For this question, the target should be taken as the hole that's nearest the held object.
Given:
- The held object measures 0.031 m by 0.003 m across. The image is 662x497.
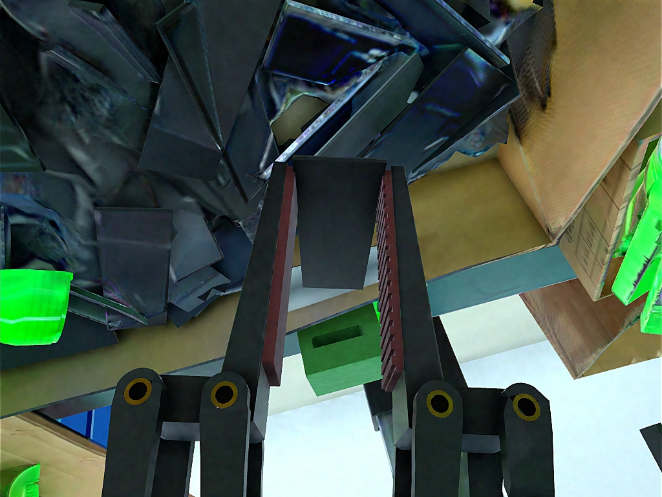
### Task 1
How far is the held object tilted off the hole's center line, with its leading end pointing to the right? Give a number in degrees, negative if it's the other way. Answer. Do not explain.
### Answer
-6.9
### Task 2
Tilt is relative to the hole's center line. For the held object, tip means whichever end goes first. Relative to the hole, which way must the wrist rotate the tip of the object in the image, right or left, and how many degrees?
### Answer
Right, 6.9 degrees
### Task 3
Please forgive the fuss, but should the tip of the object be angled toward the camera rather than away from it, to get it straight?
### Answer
Yes
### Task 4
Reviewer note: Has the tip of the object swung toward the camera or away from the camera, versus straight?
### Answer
The tip has swung 2.2° away from the camera.
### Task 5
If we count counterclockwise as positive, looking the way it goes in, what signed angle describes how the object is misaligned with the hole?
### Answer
-15.4°
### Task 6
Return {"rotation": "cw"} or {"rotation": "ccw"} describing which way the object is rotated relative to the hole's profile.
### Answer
{"rotation": "cw"}
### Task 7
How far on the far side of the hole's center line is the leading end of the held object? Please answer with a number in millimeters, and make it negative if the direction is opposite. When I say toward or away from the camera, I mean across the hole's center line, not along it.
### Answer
-4.3
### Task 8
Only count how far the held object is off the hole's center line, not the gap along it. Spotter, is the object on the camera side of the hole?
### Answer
Yes
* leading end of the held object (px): (332, 286)
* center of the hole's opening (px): (337, 336)
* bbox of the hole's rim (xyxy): [312, 325, 364, 348]
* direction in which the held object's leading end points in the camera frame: [-0.02, 0.53, 0.85]
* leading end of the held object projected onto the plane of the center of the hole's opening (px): (344, 340)
